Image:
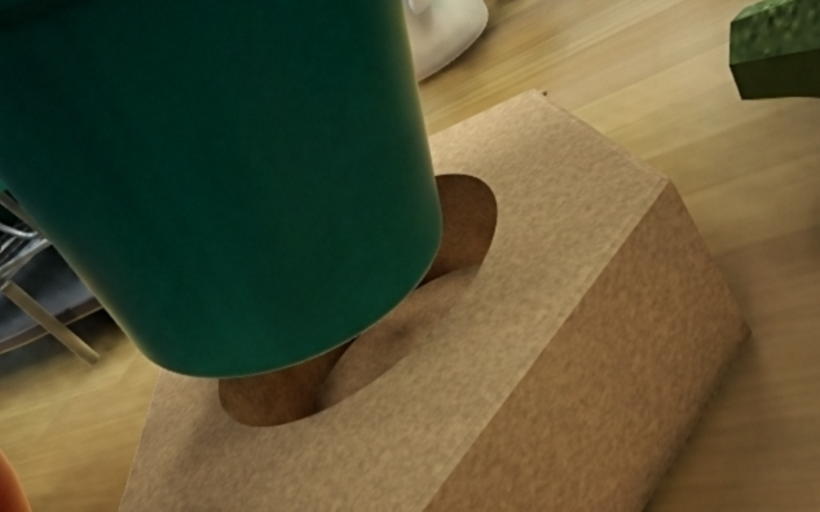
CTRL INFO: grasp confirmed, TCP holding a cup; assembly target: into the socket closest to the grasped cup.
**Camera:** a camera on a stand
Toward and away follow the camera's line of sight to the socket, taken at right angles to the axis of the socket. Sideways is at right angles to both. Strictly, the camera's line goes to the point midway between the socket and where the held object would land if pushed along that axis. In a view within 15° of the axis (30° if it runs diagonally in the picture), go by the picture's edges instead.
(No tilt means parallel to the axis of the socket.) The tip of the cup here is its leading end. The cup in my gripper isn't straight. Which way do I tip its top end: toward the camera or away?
Away from the camera.

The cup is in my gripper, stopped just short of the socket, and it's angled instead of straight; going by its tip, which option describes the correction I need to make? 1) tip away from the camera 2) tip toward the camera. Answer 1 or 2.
2

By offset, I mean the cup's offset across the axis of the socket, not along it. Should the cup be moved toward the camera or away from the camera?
away from the camera

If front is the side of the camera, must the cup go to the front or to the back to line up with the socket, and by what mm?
To the back, 1 mm.

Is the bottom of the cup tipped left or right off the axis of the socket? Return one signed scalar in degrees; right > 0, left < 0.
-15.6

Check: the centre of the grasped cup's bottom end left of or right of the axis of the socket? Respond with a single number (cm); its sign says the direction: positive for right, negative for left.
-0.6

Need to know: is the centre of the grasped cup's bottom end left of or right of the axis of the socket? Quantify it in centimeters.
0.6 cm left
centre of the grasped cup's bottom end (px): [292, 271]
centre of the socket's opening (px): [350, 285]
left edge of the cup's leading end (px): [145, 349]
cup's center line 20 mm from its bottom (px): [250, 178]
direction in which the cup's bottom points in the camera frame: [0.27, 0.80, 0.53]
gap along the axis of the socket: 1.0 cm
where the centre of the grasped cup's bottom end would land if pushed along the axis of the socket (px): [327, 309]
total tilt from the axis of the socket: 18.6 degrees
